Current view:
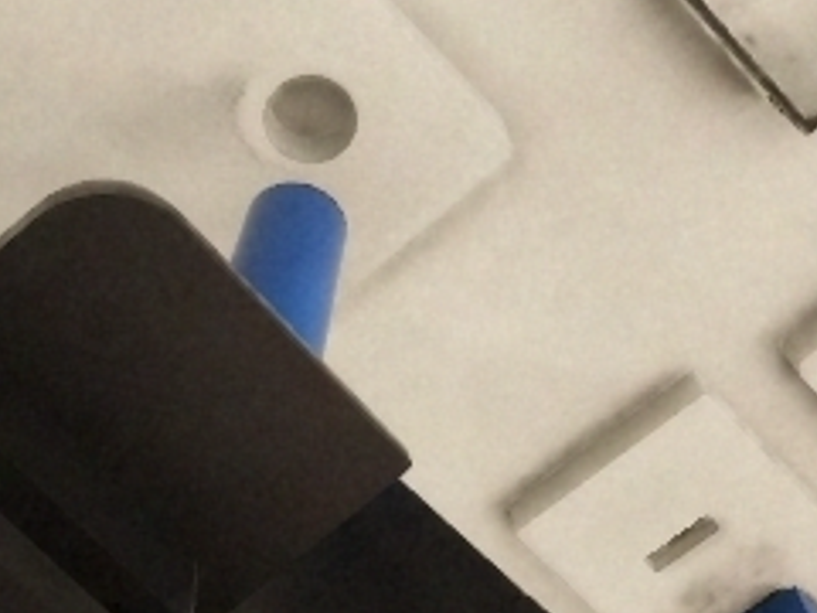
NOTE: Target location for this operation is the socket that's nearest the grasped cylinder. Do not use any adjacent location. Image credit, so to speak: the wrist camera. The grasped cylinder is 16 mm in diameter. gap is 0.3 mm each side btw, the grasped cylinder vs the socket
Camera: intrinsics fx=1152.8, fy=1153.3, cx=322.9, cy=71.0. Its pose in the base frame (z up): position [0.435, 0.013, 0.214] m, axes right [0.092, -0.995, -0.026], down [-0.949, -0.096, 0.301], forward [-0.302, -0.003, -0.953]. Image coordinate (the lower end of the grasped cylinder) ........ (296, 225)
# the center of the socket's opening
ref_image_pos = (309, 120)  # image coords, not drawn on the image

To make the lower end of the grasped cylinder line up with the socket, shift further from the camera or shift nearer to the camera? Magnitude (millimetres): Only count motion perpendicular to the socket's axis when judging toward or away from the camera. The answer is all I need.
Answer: nearer, 6.3 mm
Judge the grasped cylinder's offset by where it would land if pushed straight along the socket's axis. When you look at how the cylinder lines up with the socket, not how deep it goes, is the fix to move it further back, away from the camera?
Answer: No
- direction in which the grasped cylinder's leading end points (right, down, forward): [0.12, -0.40, 0.91]
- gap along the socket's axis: 30.7 mm
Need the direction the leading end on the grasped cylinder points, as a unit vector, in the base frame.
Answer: [0.12, -0.08, -0.99]
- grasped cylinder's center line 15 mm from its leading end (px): (281, 280)
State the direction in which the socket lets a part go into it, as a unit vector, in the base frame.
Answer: [0.00, 0.00, -1.00]
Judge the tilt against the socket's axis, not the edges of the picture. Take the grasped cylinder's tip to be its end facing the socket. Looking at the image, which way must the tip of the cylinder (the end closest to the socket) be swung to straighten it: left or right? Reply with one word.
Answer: left
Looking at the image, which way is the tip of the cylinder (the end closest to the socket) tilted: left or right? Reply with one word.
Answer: right
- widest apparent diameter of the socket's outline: 94 px
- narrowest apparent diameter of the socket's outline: 87 px
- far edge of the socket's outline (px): (305, 163)
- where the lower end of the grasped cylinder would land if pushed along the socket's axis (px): (304, 152)
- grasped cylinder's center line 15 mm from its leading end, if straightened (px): (291, 270)
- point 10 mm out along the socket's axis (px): (307, 140)
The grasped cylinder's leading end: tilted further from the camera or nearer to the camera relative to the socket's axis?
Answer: nearer
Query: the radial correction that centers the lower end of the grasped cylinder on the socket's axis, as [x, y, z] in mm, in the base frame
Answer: [6.3, -0.4, 0.0]
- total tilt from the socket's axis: 8°
